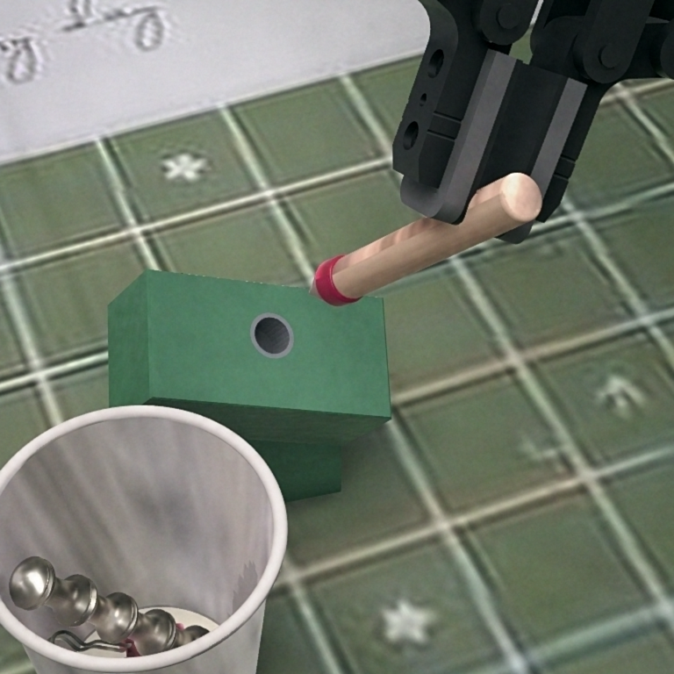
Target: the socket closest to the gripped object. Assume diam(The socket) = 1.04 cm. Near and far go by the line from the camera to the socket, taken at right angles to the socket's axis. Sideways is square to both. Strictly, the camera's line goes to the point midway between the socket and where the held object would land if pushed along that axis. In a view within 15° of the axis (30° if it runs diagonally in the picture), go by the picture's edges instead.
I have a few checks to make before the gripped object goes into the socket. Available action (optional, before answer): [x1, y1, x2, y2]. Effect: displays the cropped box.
[210, 210, 420, 420]
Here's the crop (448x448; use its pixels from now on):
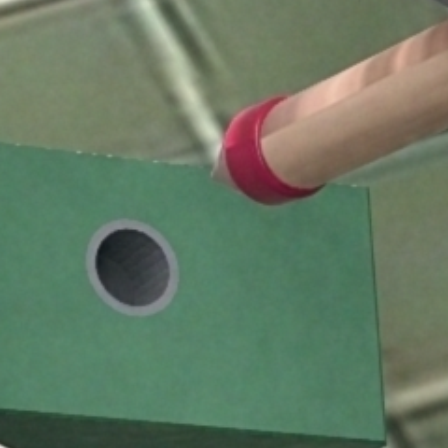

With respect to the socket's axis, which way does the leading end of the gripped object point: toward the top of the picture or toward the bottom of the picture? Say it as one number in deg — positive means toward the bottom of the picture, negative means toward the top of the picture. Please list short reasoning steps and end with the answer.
Leading end at [214, 177]
30 mm back along its center line: [342, 119]
If it were straight, that would be at [333, 90]
The difference has a component of 29.3 px toward the bottom of the picture
At about 8.91 px/mm, that's 29.3 / 8.91 = 3.3 mm
Its back end leans asin(3.3 / 30) = 6° that way, so its leading end points toward the top of the picture
Final answer: -6

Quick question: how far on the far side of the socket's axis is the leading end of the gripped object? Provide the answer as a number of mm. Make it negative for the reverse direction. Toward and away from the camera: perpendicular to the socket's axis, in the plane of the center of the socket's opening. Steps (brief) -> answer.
Leading end at [214, 177], socket at [132, 267]
Gap along the axis ≈ 29.3 mm
Pushed straight in, it lands at [110, 253]
Its miss has a component of 9.2 px nearer to the camera
Scale that way ≈ 6.74 px/mm
Offset = 9.2 / 6.74 = 1.4 mm
Final answer: -1.4
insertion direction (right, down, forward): [-0.46, 0.30, 0.83]
